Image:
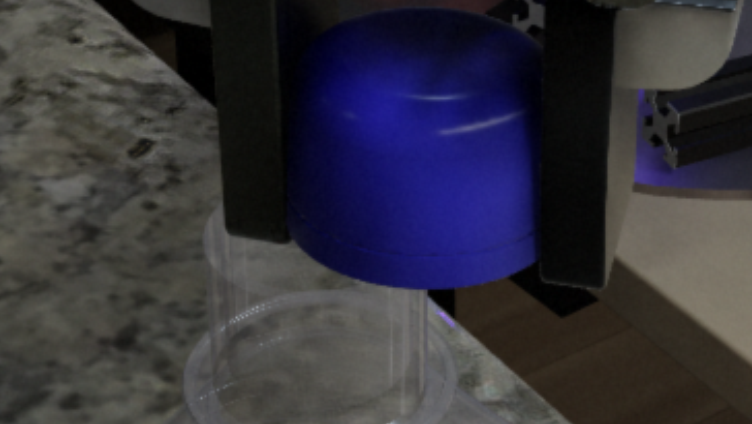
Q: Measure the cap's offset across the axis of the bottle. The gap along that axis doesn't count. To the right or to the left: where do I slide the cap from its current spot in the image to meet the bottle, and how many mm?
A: To the left, 12.1 mm
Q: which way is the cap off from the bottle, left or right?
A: right
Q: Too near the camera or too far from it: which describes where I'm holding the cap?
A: Too near the camera.
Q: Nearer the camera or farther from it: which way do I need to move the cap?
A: Farther from it.
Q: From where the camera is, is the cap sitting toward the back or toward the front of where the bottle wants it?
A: front
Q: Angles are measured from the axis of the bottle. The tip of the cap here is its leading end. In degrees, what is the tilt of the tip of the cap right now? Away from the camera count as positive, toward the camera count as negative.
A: -5°
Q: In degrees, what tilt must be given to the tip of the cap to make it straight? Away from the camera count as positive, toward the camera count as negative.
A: +5°
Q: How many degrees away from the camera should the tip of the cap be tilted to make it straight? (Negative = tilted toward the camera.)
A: 5°
